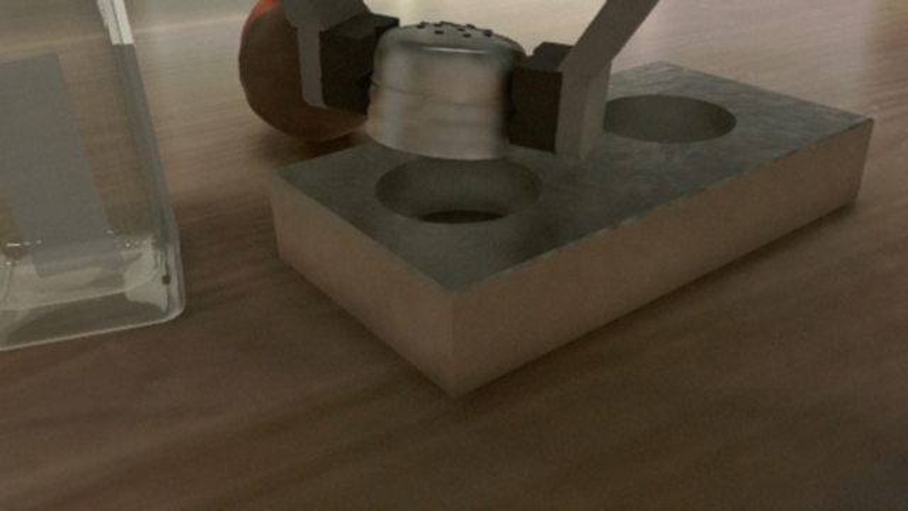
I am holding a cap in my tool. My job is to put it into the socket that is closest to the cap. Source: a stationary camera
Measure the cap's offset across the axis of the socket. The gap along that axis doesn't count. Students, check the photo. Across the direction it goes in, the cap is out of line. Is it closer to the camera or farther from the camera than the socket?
Farther
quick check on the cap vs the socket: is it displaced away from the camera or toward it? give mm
away from the camera, 12.4 mm
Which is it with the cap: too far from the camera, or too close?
Too far from the camera, 12.4 mm.
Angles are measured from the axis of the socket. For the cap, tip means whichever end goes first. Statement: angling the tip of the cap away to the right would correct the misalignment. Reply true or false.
true
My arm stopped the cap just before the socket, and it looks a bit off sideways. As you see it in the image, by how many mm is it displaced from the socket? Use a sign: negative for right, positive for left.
+2.6 mm
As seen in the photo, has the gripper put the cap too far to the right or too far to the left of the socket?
It has put it too far to the left.
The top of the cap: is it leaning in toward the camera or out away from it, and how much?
Out away from the camera, 6 degrees
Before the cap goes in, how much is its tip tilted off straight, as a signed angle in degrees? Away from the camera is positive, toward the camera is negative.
-6°
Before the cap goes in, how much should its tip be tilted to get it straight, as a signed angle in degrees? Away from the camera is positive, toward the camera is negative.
+6°
